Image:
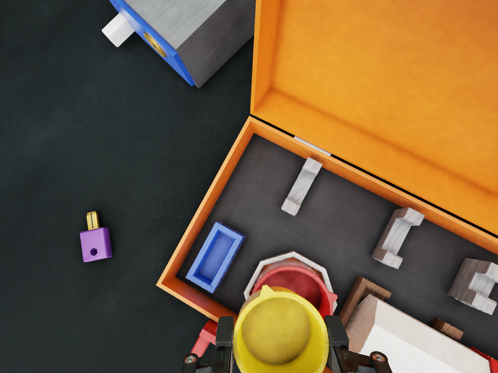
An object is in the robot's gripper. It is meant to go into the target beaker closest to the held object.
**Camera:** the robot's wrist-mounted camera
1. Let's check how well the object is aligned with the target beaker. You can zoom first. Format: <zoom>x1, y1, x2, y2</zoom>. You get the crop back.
<zoom>180, 173, 380, 373</zoom>
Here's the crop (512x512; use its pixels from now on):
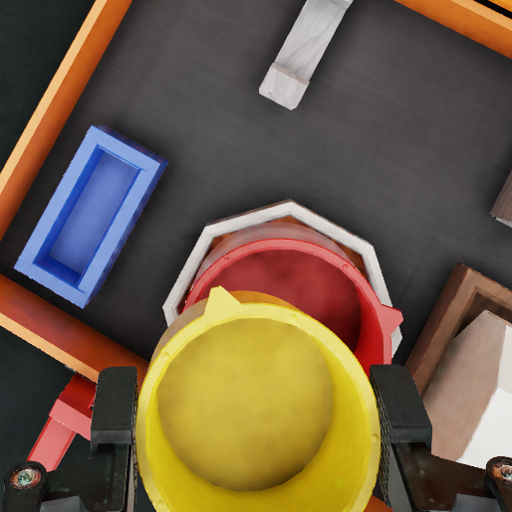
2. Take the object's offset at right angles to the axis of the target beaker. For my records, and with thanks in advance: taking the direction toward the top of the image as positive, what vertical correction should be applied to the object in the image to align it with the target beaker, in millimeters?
+7.4 mm
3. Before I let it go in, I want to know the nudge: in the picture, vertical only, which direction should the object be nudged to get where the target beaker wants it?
Up
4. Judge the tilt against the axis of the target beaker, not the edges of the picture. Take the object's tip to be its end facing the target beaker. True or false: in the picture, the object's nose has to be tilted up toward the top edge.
True
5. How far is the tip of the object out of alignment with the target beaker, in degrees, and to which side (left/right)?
4.2 degrees, left
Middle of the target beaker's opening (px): x=283, y=347
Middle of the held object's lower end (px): x=243, y=392
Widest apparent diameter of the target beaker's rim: 203 px
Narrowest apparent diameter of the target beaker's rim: 190 px
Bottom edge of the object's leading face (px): x=245, y=501
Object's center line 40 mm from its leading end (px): x=256, y=429
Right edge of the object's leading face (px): x=342, y=394
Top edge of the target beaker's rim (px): x=281, y=247
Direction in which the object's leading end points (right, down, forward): [0.02, 0.25, 0.97]
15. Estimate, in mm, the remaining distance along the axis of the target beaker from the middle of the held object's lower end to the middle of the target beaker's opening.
Hard to tell when looking along the axis: roughly 7 to 31 mm. A look from the side would help.
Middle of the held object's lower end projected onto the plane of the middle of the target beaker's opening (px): x=244, y=375
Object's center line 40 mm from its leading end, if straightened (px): x=241, y=456
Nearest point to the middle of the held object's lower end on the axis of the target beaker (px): x=285, y=362
